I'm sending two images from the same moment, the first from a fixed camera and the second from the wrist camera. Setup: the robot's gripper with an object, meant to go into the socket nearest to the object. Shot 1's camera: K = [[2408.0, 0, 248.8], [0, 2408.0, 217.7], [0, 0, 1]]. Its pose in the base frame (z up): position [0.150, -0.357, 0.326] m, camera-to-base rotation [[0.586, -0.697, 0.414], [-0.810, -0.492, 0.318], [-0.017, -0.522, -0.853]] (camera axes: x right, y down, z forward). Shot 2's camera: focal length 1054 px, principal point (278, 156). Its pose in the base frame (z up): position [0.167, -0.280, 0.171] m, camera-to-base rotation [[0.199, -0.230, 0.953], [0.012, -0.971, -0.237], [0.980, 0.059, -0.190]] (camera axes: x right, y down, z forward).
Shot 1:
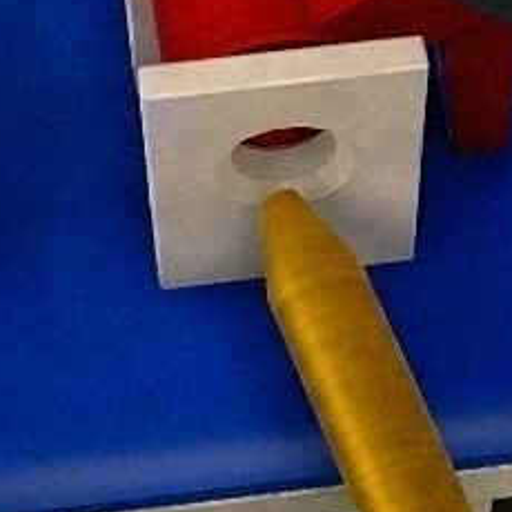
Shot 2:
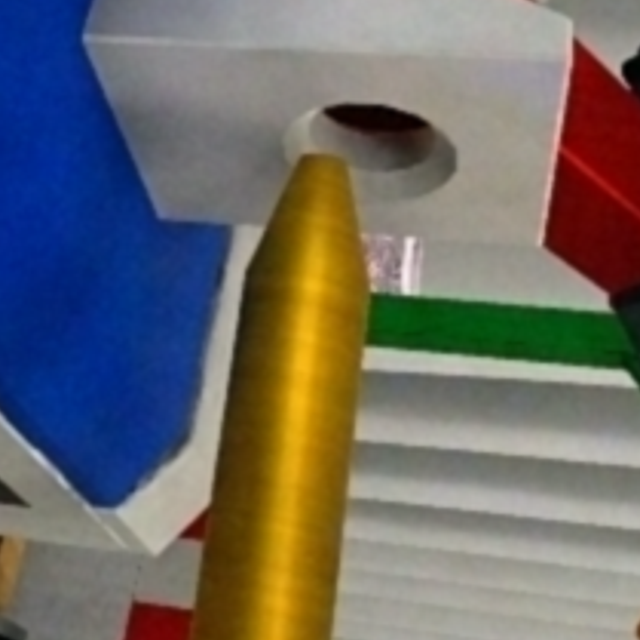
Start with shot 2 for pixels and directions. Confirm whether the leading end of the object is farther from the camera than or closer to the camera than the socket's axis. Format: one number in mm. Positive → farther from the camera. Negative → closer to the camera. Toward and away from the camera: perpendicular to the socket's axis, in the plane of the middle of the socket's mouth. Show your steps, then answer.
Shot 2: leading end at (323, 161), socket at (371, 153)
Shot 1: leading end at (279, 200), socket at (286, 165)
Let g be the gap along the axis, d the offset away from shot 2's camera, and s the offset to the right in shot 2
s ≈ -3.0 mm
In shot 2 it looks 1.0 mm out along the axis: 0.84 g + 0.55 d + 0.01 s = 1.0
In shot 1 it looks -1.0 mm across the axis (right is positive): 0.97 d + 0.24 s = -1.0
Solving: g = 1.4 mm, d = -0.3 mm
So: -0.3
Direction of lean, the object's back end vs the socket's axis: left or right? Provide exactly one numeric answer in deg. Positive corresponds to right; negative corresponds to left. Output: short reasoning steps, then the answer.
Leading end at (323, 161)
20 mm back along its center line: (281, 477)
If it were straight, that would be at (268, 462)
The difference has a component of 14.5 px right
At about 17.41 px/mm, that's 14.5 / 17.41 = 0.8 mm
Its back end leans asin(0.8 / 20) = 2° that way, so its leading end points left
So: 2
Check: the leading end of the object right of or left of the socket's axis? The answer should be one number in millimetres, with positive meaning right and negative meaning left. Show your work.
Leading end at (323, 161), socket at (371, 153)
Gap along the axis ≈ 1.4 mm
Pushed straight in, it lands at (326, 143)
Its miss has a component of 45.7 px left
Scale that way ≈ 15.08 px/mm
Offset = 45.7 / 15.08 = 3.0 mm
So: -3.0
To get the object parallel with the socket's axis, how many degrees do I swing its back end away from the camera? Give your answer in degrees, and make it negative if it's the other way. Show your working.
If it were straight, the object would be seen about 58° from end-on
It's seen about 70° from end-on
Its back end leans 70 - 58 = 12° farther from the camera, so its leading end points closer to the camera
So: -12
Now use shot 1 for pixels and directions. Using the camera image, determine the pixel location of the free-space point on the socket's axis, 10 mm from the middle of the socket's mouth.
(303, 274)
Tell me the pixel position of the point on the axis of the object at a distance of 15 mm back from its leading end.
(346, 355)
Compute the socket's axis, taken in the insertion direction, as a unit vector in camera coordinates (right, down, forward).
[-0.12, -0.86, 0.50]
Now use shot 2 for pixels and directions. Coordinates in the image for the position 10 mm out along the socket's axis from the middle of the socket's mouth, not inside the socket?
(350, 288)
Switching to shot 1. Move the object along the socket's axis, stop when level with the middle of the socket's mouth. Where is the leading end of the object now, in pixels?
(277, 185)
